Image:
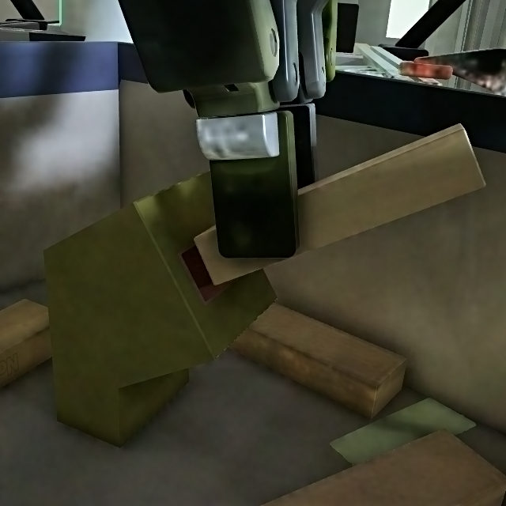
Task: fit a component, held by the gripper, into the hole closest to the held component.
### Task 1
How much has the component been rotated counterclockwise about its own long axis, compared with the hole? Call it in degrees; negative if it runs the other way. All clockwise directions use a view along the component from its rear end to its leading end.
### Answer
-1
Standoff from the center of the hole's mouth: 2.8 mm
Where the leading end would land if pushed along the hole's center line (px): x=211, y=254
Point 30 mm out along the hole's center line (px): x=297, y=229
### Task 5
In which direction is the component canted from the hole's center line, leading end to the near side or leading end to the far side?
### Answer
Near side
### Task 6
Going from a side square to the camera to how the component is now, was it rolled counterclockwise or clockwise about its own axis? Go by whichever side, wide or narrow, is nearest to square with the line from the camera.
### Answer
Counterclockwise
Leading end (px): x=218, y=251
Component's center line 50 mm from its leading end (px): x=377, y=189
